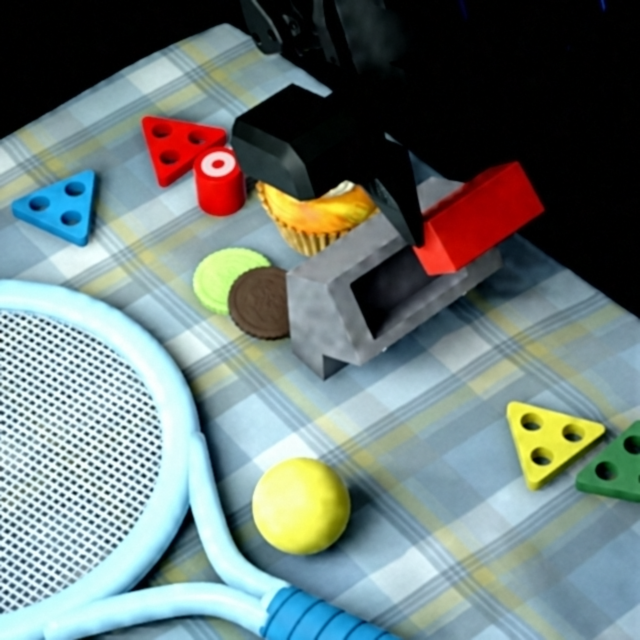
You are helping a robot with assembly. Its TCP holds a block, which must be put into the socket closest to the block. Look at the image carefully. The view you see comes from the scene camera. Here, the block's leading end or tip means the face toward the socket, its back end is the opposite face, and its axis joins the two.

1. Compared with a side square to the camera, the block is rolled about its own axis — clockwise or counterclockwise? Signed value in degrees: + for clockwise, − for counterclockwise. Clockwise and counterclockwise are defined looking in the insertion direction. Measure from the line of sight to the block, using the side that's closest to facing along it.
-22.3
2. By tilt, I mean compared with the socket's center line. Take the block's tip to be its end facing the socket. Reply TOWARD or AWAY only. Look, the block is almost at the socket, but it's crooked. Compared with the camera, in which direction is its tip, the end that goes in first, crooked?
AWAY
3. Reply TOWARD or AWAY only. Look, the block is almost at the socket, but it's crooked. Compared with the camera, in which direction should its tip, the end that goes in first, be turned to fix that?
TOWARD
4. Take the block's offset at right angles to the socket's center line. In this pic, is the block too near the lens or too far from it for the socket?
Too far
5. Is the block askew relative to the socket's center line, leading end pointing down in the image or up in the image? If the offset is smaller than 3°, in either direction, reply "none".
down
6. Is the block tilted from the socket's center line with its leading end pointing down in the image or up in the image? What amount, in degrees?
9.1° down
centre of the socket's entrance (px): (409, 279)
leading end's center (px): (459, 220)
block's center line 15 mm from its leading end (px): (473, 218)
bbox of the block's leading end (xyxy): [400, 166, 517, 276]
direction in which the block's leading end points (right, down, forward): [-0.40, 0.03, 0.92]
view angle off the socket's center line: 35.3°
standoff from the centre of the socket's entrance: 23.8 mm
